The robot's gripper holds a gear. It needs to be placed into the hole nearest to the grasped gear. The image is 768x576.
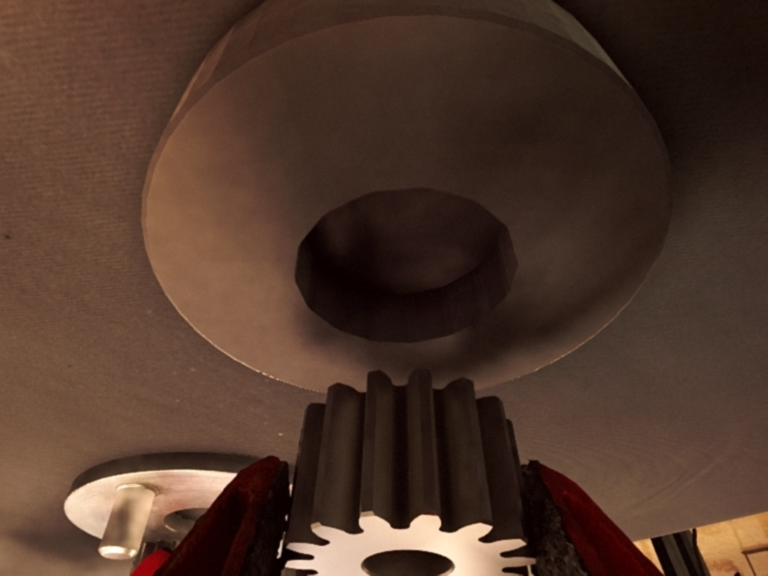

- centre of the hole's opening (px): (405, 278)
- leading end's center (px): (405, 431)
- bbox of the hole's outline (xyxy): [295, 189, 516, 342]
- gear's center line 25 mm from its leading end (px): (407, 565)
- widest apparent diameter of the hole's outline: 221 px
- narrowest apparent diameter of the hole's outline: 154 px
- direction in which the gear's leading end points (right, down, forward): [0.02, -0.68, 0.74]
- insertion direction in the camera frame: [-0.02, -0.74, 0.67]
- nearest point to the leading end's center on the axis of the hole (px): (412, 369)
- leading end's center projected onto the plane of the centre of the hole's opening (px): (401, 346)
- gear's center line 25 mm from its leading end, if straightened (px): (413, 569)
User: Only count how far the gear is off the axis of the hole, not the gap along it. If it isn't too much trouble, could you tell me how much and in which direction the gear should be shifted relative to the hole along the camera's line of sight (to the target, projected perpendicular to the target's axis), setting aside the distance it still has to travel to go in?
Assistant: 23.1 mm toward the camera
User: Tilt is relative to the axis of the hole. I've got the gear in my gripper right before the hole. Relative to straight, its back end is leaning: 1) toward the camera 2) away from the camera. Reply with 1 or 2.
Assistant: 1
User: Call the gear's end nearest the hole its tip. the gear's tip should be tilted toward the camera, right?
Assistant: yes
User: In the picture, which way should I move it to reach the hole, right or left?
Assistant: right
